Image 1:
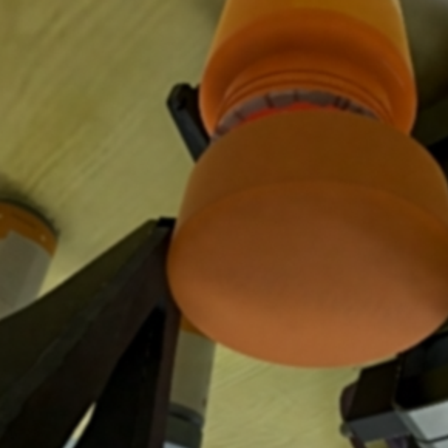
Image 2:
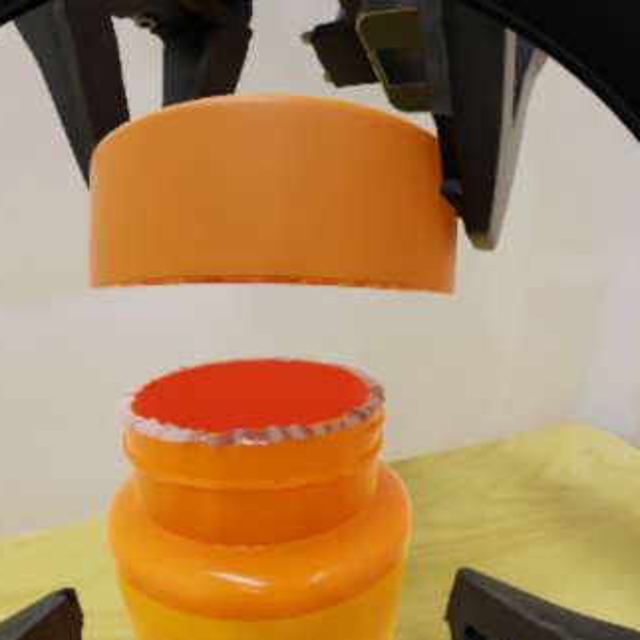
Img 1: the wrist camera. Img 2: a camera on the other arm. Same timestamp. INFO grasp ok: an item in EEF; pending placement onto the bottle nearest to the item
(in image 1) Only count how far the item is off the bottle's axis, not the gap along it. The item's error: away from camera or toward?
Toward the camera.
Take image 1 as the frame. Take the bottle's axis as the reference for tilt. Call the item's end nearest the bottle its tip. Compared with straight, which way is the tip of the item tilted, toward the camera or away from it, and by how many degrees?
Away from the camera, 5°
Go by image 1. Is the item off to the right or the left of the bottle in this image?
The right
